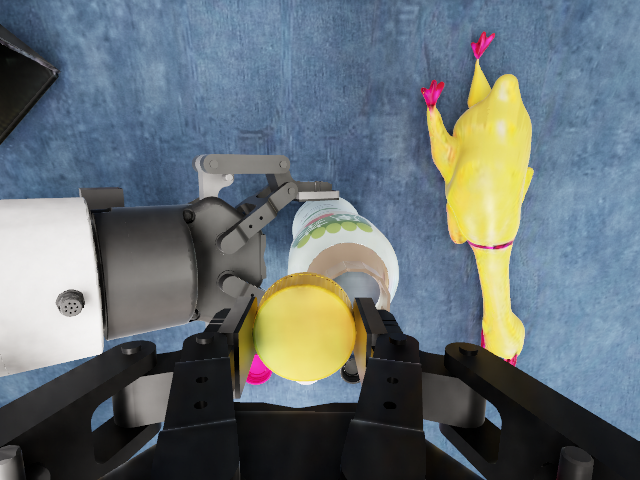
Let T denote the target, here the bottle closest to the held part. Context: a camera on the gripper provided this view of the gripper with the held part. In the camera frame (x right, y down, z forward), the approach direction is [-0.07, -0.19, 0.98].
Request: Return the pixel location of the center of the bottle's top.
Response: (354, 303)

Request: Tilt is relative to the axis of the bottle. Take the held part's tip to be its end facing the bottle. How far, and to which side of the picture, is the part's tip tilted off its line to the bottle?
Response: 3° to the right

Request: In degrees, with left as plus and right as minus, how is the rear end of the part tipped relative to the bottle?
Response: +3°

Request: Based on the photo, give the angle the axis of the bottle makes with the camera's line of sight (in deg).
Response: 22°

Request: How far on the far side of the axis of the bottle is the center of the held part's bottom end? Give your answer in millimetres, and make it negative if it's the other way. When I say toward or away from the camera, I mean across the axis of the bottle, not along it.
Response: -5.5

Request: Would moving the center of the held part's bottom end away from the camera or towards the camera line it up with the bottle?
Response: Away

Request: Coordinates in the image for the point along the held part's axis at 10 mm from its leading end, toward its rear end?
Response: (304, 327)

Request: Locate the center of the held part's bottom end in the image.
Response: (305, 317)

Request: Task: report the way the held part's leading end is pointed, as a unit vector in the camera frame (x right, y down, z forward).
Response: [-0.01, -0.18, 0.98]

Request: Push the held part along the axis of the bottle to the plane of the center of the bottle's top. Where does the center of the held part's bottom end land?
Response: (304, 304)

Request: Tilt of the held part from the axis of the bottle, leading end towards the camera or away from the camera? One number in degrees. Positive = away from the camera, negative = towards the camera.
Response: 1

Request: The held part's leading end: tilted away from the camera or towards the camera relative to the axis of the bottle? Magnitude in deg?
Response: Away, 1°
